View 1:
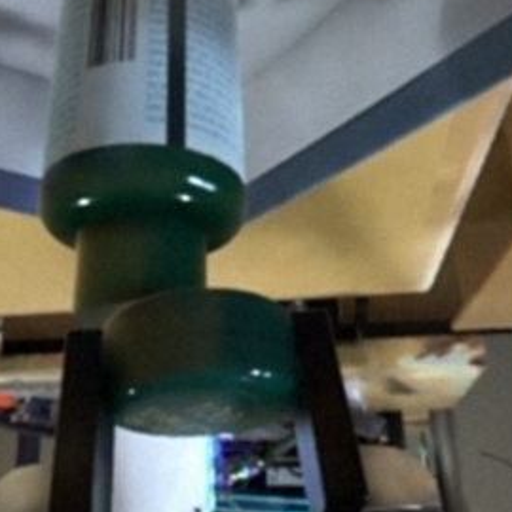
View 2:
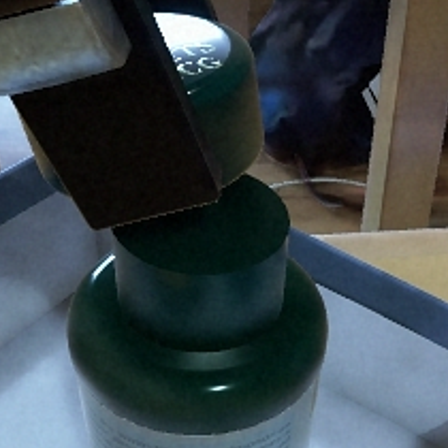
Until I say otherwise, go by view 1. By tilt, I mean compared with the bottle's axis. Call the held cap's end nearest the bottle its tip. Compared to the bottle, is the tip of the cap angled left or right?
Left.
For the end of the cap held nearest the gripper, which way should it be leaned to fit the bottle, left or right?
left
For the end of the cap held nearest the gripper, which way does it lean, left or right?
right
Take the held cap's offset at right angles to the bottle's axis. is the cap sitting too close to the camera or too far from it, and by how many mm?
too close to the camera, 9.9 mm
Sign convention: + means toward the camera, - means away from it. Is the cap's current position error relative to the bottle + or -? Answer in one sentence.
The error is +.
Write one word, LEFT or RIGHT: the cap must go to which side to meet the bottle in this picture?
LEFT
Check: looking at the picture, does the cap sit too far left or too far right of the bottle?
Too far right
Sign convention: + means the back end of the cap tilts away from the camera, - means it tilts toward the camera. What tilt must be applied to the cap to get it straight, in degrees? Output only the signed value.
+10.4
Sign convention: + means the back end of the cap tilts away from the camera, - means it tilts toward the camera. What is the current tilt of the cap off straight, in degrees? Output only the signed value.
-10.4
